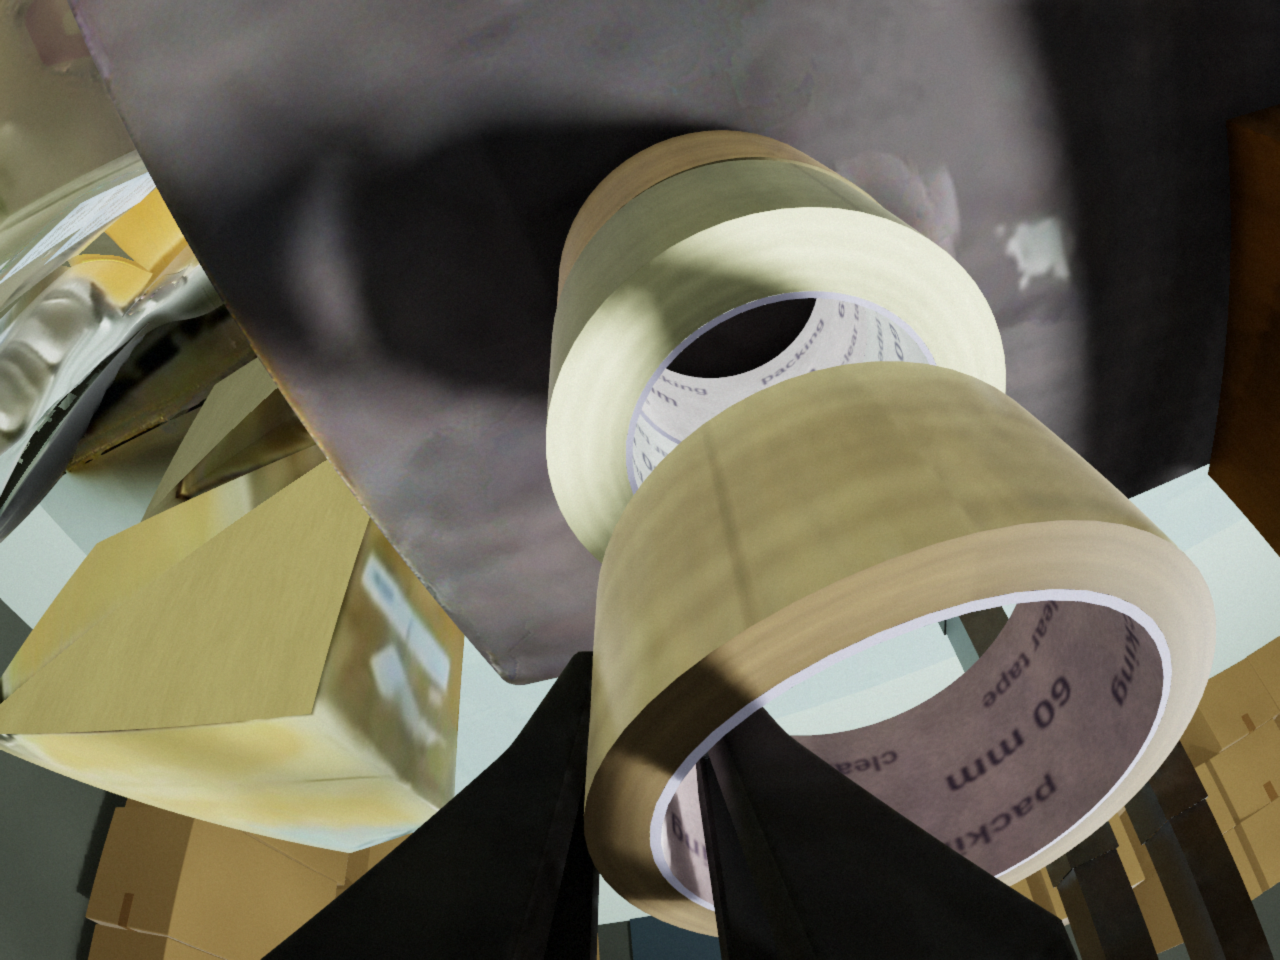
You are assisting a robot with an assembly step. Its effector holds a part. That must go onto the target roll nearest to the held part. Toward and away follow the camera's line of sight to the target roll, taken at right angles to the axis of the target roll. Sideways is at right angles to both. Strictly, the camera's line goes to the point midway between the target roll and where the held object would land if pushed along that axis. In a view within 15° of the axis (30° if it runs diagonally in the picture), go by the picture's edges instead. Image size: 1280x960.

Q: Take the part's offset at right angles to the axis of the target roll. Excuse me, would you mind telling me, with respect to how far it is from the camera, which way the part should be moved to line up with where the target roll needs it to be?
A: Nearer the camera
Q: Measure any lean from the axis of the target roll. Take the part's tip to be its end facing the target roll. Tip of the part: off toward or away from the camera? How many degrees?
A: Away, 11°
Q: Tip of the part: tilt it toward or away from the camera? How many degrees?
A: Toward, 11°
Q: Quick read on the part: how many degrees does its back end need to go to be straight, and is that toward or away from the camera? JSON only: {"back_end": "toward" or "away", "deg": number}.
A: {"back_end": "away", "deg": 11}
